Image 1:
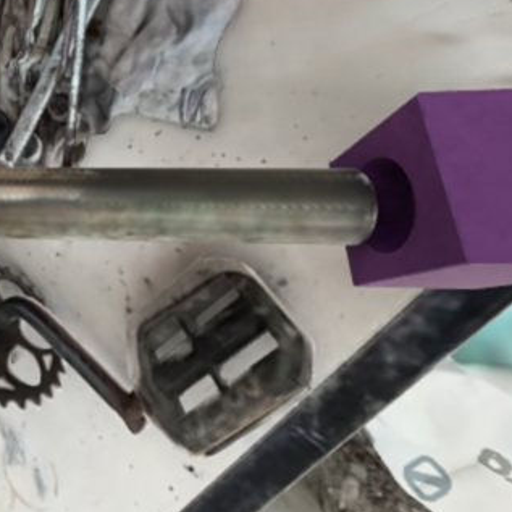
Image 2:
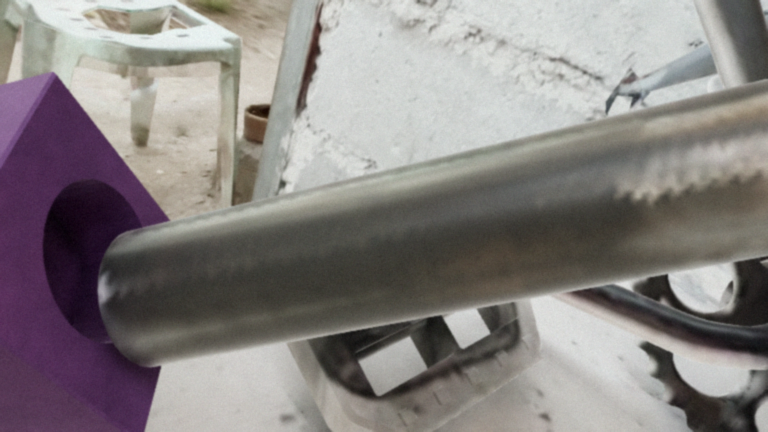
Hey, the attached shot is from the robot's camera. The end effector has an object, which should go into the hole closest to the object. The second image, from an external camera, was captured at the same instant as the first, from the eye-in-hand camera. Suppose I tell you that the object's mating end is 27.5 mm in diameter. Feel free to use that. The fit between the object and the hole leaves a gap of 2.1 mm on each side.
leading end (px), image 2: (144, 298)
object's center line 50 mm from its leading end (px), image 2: (380, 248)
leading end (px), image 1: (351, 206)
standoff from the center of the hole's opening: 3 mm
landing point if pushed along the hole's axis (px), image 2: (130, 300)
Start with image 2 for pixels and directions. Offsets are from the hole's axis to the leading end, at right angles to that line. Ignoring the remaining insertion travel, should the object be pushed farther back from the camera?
No.
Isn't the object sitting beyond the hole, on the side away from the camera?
Yes
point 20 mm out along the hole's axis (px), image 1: (315, 205)
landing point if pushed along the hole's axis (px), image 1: (361, 206)
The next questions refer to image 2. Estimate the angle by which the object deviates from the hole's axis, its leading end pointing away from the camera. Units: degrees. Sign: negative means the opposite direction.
2
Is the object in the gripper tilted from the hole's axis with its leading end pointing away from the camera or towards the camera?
away
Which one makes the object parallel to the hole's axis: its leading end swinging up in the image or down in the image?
up
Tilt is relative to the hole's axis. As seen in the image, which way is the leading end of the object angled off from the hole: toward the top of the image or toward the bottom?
bottom
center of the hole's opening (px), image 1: (380, 204)
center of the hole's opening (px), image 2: (104, 260)
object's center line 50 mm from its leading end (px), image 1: (208, 205)
